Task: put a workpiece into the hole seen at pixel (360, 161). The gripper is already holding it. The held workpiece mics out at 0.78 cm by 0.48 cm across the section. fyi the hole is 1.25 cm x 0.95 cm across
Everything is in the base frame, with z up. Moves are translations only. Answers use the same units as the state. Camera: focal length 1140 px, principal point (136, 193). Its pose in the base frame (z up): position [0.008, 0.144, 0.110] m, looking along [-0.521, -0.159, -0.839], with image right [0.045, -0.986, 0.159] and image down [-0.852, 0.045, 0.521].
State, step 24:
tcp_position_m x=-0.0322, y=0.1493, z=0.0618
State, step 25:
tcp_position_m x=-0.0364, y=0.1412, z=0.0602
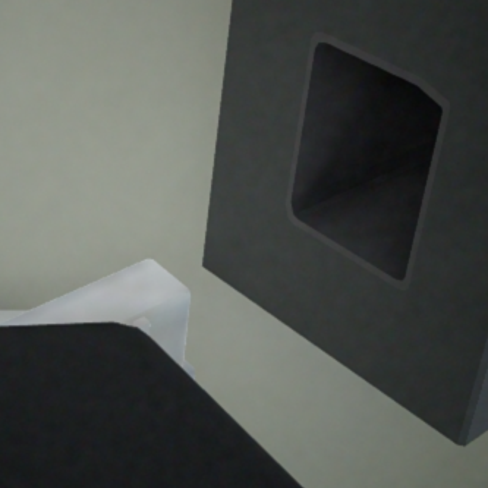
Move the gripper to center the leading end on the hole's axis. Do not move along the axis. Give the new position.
x=-0.0253, y=0.1384, z=0.0646

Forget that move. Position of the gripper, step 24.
x=-0.0322, y=0.1493, z=0.0618

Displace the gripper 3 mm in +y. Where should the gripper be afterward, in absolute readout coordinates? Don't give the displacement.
x=-0.0364, y=0.1442, z=0.0602
